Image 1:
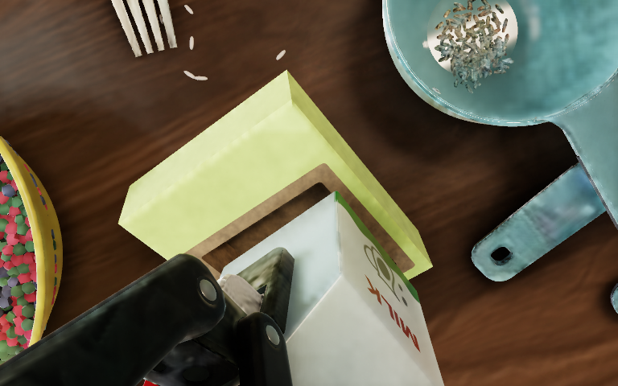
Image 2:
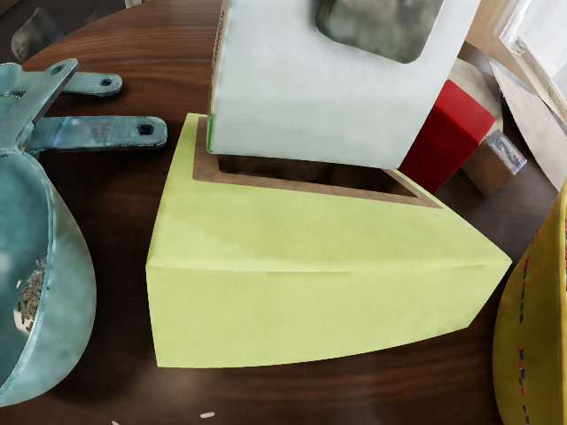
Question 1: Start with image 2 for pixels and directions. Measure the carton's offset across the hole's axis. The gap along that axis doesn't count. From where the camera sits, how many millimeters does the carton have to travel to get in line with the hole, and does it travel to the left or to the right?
5.7 mm, to the right

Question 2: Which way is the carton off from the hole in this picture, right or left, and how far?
Left, 5.7 mm

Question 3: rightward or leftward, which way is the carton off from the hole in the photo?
leftward

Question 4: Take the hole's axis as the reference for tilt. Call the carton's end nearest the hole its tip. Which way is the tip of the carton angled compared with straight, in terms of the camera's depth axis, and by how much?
Away from the camera, 17°

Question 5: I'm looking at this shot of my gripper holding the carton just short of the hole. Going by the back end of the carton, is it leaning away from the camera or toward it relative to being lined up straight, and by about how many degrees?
Toward the camera, 17°

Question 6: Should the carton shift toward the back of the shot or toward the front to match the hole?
Toward the front

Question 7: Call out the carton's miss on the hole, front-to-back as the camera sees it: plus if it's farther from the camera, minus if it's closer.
+0.9 mm

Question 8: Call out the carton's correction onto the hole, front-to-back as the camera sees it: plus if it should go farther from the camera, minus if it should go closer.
-0.9 mm

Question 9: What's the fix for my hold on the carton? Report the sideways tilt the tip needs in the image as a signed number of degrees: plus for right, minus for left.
2°

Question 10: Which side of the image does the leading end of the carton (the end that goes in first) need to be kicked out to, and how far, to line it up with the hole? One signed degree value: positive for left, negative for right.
-2°
